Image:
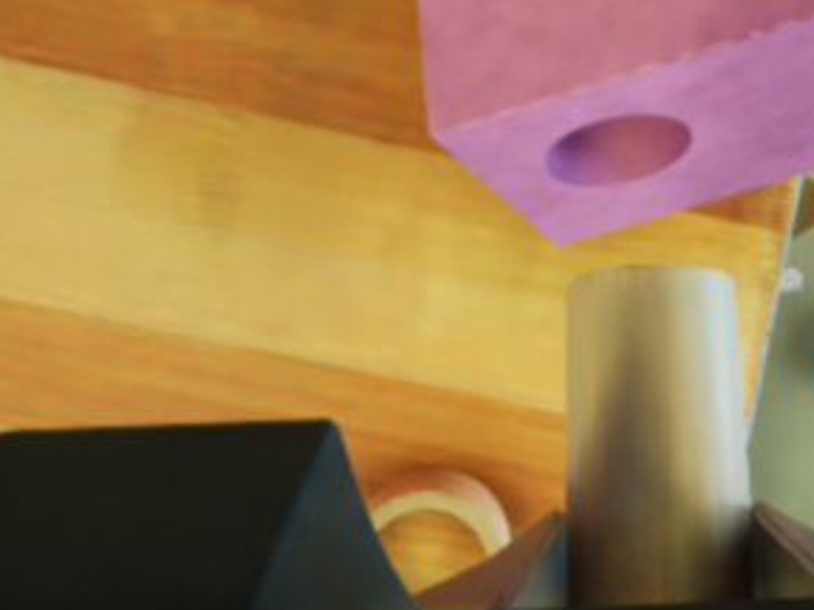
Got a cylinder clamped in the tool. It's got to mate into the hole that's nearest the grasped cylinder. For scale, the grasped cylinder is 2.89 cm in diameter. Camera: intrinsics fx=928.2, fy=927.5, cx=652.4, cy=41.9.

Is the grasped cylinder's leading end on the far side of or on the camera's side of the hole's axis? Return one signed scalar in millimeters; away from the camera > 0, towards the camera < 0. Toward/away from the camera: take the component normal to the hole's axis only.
-11.9
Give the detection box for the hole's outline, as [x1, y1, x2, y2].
[543, 114, 691, 185]
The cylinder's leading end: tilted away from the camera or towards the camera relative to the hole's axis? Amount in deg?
6° towards
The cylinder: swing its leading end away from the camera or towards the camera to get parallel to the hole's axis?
away
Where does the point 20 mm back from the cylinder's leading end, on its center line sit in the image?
(654, 405)
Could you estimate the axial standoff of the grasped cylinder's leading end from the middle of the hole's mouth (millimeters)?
31.2
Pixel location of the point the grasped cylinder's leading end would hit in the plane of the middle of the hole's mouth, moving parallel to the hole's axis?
(617, 124)
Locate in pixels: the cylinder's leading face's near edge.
(644, 263)
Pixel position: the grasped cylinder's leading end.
(649, 282)
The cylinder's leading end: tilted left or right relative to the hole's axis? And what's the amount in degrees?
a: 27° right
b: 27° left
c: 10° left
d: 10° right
d
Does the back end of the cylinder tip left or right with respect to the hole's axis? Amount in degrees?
10° left
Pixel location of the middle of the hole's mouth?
(618, 152)
